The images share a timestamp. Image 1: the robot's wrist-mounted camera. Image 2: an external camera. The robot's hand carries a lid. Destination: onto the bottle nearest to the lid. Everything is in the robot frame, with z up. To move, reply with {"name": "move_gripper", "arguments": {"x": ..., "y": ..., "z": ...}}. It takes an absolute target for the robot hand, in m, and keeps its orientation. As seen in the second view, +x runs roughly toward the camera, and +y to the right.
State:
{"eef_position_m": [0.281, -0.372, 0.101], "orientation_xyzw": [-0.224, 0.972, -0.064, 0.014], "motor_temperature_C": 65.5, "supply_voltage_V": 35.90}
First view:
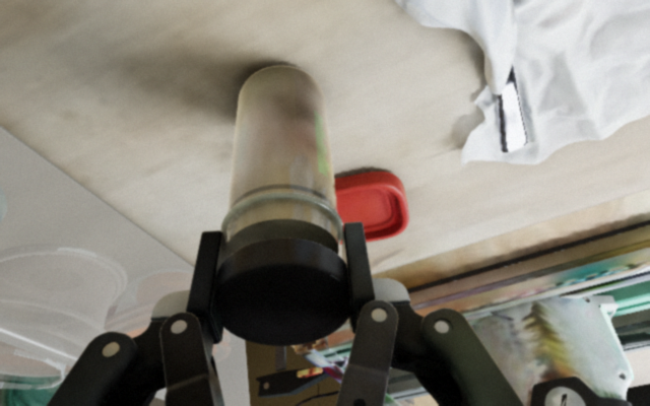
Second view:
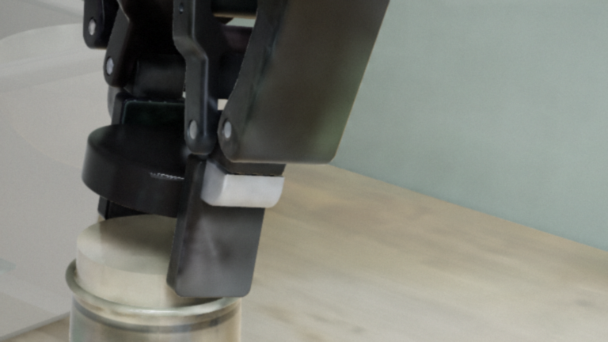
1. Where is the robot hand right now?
[0.281, -0.372, 0.101]
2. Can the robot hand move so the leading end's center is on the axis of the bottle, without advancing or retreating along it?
{"name": "move_gripper", "arguments": {"x": 0.282, "y": -0.375, "z": 0.101}}
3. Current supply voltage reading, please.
35.90 V
